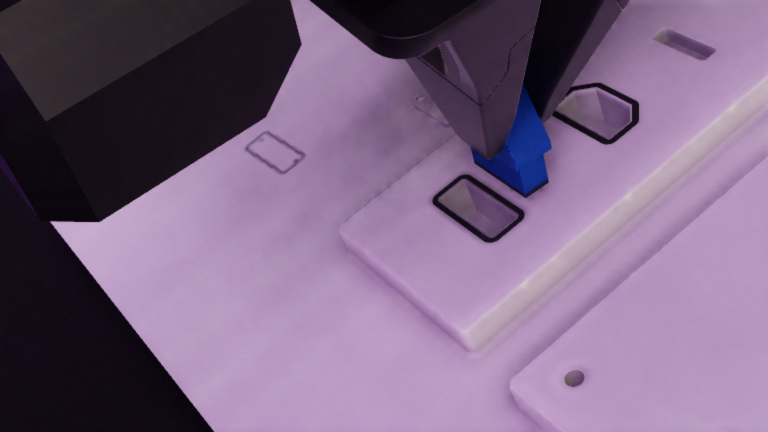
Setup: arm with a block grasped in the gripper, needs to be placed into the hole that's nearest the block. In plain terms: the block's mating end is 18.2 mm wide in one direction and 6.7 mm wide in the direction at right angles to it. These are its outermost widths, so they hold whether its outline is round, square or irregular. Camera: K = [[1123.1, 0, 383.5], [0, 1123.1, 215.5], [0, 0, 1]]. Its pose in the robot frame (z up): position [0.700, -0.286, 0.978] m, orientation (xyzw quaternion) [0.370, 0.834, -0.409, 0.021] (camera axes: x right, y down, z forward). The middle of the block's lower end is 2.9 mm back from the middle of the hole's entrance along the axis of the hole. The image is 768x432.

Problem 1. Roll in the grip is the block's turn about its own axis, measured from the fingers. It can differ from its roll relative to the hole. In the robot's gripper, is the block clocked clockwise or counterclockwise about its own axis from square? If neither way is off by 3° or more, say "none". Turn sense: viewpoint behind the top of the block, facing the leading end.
none

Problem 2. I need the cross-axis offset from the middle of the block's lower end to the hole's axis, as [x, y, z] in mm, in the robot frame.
[10.2, -1.7, 0.0]

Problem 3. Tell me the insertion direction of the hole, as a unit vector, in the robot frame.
[0.00, 0.00, -1.00]

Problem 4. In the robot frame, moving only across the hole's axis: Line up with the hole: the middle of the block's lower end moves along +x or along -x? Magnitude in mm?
+x, 10.2 mm

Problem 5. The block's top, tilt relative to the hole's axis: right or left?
right

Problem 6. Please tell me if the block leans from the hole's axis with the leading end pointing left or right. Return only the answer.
left

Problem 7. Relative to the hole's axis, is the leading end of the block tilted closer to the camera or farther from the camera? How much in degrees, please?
closer, 2°

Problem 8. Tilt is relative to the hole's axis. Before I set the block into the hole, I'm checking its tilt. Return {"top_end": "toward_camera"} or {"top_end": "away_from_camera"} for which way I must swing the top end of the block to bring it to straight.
{"top_end": "toward_camera"}

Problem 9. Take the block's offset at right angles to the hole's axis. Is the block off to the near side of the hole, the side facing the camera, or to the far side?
far

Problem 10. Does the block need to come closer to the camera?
Yes.

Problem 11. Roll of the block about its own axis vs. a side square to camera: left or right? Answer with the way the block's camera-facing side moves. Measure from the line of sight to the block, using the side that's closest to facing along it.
right

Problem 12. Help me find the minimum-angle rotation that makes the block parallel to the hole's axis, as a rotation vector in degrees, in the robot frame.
[1, 6, 0]
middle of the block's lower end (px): [511, 172]
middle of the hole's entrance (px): [477, 207]
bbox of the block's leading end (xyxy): [474, 148, 549, 198]
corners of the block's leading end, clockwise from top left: [474, 163], [497, 148], [549, 182], [525, 198]
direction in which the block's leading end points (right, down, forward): [0.25, 0.72, 0.65]
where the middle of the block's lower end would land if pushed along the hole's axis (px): [514, 181]
